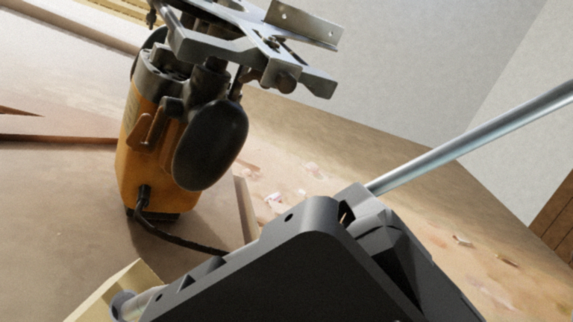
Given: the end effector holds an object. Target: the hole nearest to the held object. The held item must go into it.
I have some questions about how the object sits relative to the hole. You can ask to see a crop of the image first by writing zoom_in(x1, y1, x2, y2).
zoom_in(80, 222, 180, 322)
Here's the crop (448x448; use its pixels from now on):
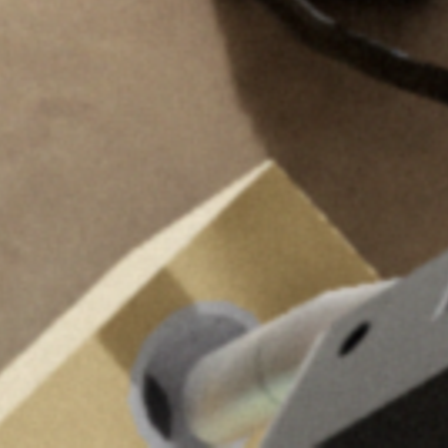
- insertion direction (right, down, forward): [-0.66, 0.44, 0.61]
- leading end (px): [223, 397]
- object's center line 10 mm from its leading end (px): [260, 378]
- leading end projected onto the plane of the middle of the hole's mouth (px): [213, 402]
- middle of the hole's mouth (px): [205, 380]
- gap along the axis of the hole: 3.4 mm
